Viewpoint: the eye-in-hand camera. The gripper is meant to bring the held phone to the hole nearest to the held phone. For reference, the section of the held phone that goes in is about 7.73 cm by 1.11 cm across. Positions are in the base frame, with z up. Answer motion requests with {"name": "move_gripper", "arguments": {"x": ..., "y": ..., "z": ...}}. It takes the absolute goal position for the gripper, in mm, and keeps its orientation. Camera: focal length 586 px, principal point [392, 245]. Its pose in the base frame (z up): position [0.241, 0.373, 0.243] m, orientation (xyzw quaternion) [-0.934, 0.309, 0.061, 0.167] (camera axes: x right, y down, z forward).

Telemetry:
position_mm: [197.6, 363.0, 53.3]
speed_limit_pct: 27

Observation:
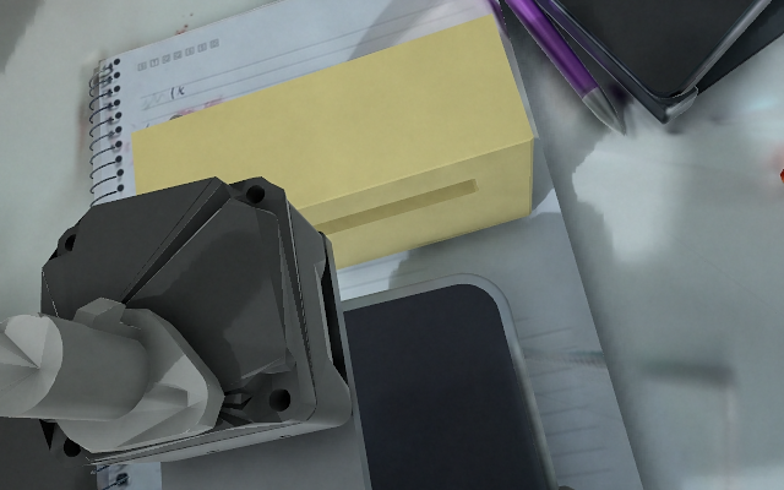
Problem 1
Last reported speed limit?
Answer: 27%

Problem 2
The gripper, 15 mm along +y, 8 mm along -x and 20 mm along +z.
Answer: {"name": "move_gripper", "arguments": {"x": 189.6, "y": 378.0, "z": 73.3}}
